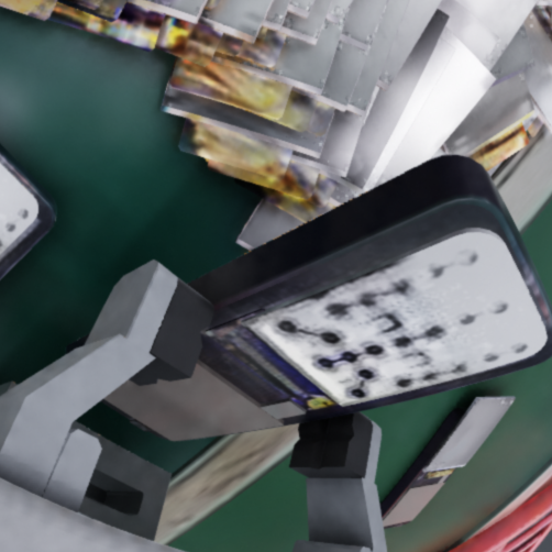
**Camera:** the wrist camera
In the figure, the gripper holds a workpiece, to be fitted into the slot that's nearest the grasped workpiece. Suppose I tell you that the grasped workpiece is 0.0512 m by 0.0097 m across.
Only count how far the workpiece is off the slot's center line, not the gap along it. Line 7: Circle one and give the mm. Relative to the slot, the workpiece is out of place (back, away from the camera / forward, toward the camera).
Back, away from the camera, 7.2 mm
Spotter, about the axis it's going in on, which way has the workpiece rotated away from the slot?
Clockwise
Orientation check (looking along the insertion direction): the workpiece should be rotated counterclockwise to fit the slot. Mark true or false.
True
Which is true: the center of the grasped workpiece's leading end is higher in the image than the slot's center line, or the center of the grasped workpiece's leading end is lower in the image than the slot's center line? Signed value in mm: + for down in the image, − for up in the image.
-26.7
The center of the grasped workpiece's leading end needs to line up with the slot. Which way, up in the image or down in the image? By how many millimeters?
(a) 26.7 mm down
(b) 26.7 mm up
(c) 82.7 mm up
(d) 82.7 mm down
a
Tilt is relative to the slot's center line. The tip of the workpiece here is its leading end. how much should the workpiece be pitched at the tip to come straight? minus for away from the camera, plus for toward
+5°
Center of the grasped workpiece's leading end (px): (115,399)
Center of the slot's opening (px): (84,479)
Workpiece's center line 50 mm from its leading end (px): (213,373)
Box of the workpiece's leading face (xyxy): [64, 356, 168, 437]
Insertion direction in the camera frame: [-0.75, 0.34, 0.57]
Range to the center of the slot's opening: 17.0 cm
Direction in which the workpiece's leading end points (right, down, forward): [-0.69, 0.35, 0.63]
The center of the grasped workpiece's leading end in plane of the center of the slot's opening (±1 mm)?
No
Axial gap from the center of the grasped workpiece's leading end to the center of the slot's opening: 15.3 mm
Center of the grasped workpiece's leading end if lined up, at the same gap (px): (109,480)
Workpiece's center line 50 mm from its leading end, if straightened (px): (224,372)
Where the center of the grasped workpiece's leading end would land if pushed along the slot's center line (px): (91,404)
